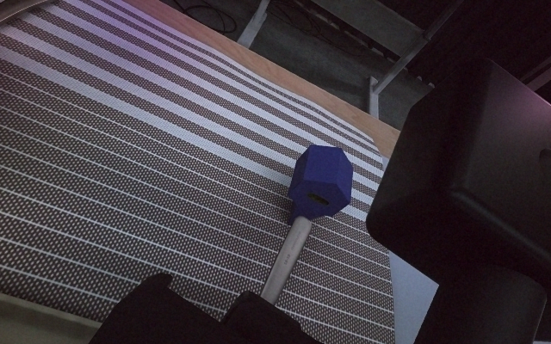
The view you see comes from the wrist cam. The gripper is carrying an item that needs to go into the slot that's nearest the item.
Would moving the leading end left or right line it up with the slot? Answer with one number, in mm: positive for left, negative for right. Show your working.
Leading end at x=306, y=217, slot at x=318, y=199
Gap along the axis ≈ 17.8 mm
Pushed straight in, it lands at x=310, y=197
Its miss has a component of 8.5 px left
Scale that way ≈ 1.44 px/mm
Offset = 8.5 / 1.44 = 5.9 mm
=> -5.9

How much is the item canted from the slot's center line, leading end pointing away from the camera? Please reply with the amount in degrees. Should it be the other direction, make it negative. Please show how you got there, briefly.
If it were straight, the item would be seen about 56° from end-on
It's seen about 56° from end-on
Its tail end leans 56 - 56 = 0°
=> 0

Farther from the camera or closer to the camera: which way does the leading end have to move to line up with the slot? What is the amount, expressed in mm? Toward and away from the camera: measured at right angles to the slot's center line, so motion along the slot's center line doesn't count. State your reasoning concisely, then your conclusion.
Leading end at x=306, y=217, slot at x=318, y=199
Gap along the axis ≈ 17.8 mm
Pushed straight in, it lands at x=310, y=197
Its miss has a component of 0.5 px closer to the camera
Scale that way ≈ 0.87 px/mm
Offset = 0.5 / 0.87 = 0.6 mm
=> 0.6 mm farther

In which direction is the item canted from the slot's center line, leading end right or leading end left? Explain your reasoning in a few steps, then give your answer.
Leading end at x=306, y=217
50 mm back along its center line: x=274, y=284
If it were straight, that would be at x=291, y=291
The difference has a component of 18.8 px left
At about 1.79 px/mm, that's 18.8 / 1.79 = 10.5 mm
Its tail end leans asin(10.5 / 50) = 12° that way, so its leading end points right
=> Right
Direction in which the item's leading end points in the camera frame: [0.42, -0.66, 0.62]
